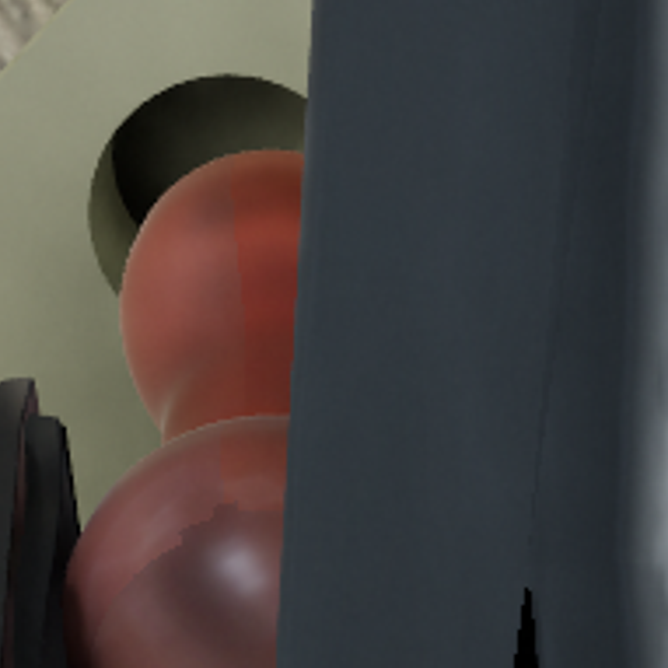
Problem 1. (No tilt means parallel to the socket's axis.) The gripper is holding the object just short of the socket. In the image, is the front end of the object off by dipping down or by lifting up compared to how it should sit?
up

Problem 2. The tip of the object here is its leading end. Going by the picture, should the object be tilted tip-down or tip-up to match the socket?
tip-down

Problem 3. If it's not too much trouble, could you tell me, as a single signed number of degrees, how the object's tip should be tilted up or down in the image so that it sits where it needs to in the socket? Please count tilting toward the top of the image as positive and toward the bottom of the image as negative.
-16°

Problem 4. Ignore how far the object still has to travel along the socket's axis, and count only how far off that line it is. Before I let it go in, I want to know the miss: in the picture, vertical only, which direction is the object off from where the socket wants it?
Down

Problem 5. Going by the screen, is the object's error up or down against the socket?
The error is down on the screen.

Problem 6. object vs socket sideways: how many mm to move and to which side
4 mm, left
